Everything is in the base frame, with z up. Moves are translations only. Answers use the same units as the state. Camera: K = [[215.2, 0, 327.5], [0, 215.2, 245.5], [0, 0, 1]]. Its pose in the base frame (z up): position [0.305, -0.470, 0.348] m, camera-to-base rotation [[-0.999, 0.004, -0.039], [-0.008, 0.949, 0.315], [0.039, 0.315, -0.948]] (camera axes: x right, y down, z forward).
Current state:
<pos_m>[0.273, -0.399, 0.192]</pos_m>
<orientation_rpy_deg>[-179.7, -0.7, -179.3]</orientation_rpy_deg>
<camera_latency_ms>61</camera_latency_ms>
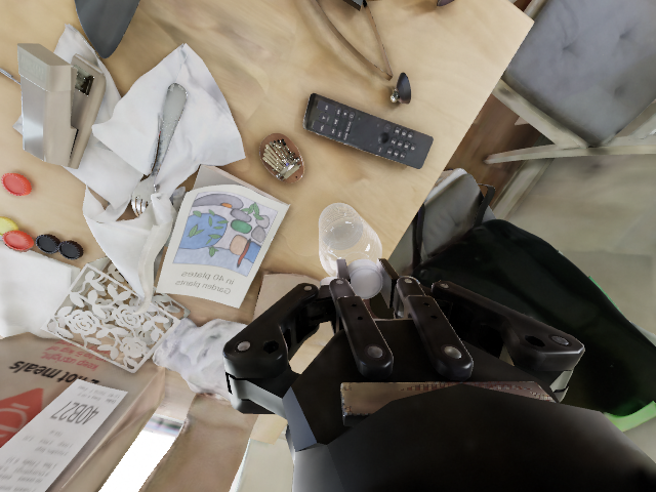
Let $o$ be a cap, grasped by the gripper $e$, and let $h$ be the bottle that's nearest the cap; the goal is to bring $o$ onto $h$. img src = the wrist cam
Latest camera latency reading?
61 ms
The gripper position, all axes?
[0.273, -0.399, 0.192]
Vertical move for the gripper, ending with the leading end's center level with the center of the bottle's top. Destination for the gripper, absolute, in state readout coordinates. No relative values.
[0.273, -0.399, 0.178]
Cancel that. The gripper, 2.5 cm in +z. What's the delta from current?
[0.000, 0.000, 0.025]
